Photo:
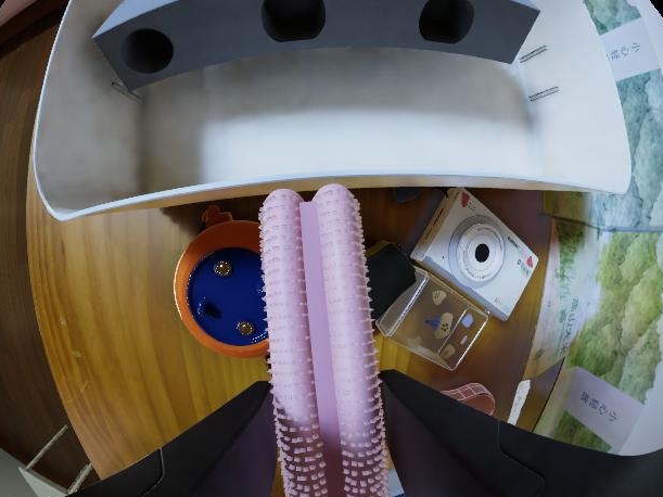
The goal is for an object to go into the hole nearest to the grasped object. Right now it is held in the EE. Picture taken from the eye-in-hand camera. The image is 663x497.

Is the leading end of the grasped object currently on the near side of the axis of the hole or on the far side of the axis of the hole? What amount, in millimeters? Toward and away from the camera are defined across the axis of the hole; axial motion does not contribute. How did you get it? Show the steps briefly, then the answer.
Leading end at [308, 196], hole at [293, 16]
Gap along the axis ≈ 97.5 mm
Pushed straight in, it lands at [294, 22]
Its miss has a component of 6.2 px to the far side
Scale that way ≈ 1.72 px/mm
Offset = 6.2 / 1.72 = 3.6 mm
Answer: Far side, 3.6 mm
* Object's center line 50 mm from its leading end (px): [326, 392]
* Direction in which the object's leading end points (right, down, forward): [-0.10, -0.96, 0.24]
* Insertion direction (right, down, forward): [-0.10, -0.96, 0.26]
